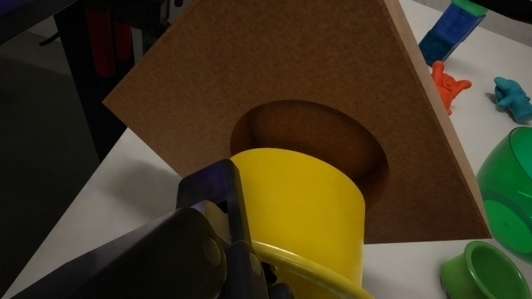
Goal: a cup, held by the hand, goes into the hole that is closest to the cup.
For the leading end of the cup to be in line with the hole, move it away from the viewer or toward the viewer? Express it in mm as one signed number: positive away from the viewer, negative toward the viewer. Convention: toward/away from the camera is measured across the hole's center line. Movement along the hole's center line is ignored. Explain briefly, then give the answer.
Leading end at [290, 191], hole at [302, 168]
Gap along the axis ≈ 7.4 mm
Pushed straight in, it lands at [294, 180]
Its miss has a component of 13.9 px away from the viewer
Scale that way ≈ 1.3 px/mm
Offset = 13.9 / 1.3 = 10.7 mm
Answer: -10.7
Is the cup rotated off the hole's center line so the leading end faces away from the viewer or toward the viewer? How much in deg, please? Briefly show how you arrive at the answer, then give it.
If it were straight, the cup would be seen about 53° from end-on
It's seen about 60° from end-on
Its rear end leans 60 - 53 = 7° away from the viewer, so its leading end points toward the viewer
Answer: 7° toward
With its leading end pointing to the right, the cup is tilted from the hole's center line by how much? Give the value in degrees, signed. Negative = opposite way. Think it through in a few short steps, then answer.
Leading end at [290, 191]
30 mm back along its center line: [273, 250]
If it were straight, that would be at [270, 245]
The difference has a component of 4.5 px to the right
At about 2.38 px/mm, that's 4.5 / 2.38 = 1.9 mm
Its rear end leans asin(1.9 / 30) = 4° that way, so its leading end points to the left
Answer: -4
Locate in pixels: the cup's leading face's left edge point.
[226, 171]
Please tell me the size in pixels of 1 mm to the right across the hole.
2.1
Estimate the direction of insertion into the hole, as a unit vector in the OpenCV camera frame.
[0.34, -0.65, 0.68]
